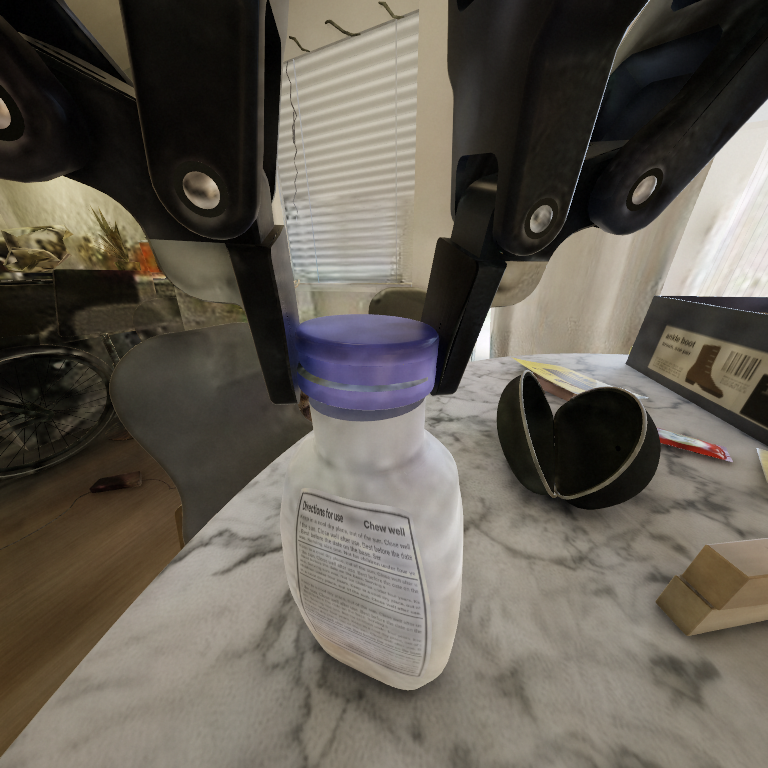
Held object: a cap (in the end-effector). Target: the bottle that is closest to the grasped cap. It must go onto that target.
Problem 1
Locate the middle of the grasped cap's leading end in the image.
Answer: (366, 376)
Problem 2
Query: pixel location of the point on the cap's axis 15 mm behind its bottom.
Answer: (367, 326)
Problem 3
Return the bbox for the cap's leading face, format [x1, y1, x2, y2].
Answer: [297, 355, 433, 411]
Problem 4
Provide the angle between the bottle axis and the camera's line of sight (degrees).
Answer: 65°
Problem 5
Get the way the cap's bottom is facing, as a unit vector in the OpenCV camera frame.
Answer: [-0.04, 0.91, 0.42]
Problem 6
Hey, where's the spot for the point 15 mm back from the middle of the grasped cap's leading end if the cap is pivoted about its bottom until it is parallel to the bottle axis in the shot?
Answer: (364, 326)
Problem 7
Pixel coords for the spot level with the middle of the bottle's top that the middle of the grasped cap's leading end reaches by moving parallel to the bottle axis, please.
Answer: (367, 390)
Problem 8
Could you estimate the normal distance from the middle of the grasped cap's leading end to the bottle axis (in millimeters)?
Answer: 0 mm
